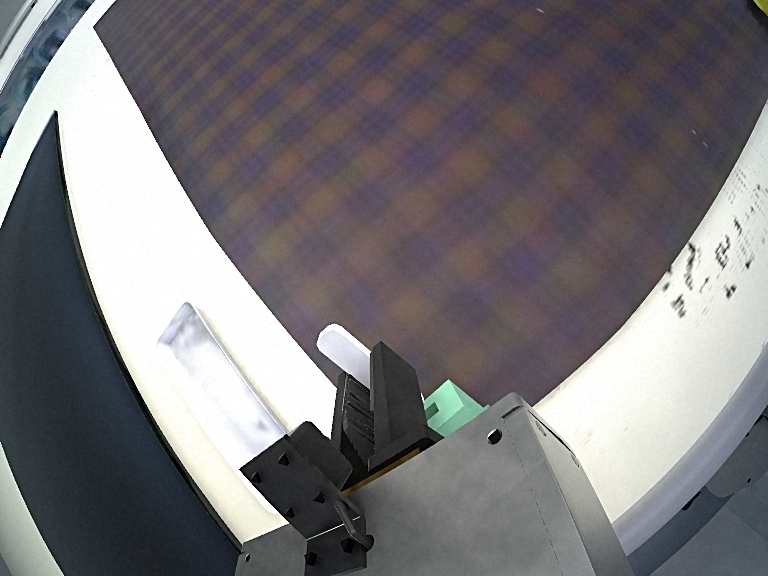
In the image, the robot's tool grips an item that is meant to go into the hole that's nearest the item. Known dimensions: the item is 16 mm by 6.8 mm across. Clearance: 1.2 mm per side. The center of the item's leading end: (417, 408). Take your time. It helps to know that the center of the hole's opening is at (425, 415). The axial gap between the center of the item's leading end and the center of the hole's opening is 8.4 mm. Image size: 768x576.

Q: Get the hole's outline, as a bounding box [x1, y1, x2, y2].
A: [413, 401, 439, 429]
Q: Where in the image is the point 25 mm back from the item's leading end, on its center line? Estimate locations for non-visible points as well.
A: (389, 386)
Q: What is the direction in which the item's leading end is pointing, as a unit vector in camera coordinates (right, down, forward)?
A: [0.70, 0.66, 0.29]
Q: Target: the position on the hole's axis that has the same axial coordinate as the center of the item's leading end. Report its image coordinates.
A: (417, 409)
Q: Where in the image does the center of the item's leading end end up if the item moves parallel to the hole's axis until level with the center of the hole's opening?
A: (426, 414)
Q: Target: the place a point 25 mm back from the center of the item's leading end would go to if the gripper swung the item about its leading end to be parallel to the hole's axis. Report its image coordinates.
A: (389, 388)
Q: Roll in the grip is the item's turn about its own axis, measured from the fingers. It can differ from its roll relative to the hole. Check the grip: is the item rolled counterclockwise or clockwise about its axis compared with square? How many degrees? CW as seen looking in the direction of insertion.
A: counterclockwise, 2°
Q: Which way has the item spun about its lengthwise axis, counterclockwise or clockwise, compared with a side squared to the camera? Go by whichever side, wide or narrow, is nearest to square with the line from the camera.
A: clockwise
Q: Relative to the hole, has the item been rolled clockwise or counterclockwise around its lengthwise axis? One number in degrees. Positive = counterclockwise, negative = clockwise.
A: -7
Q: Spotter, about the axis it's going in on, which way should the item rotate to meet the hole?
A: Counterclockwise
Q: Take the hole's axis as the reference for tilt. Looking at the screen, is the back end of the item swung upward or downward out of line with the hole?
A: upward
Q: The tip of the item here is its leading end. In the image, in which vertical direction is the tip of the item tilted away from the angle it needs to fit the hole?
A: Down
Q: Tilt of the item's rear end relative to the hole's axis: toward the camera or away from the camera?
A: away
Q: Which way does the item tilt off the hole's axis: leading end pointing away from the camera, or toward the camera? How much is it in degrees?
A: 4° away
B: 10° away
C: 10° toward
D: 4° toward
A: D
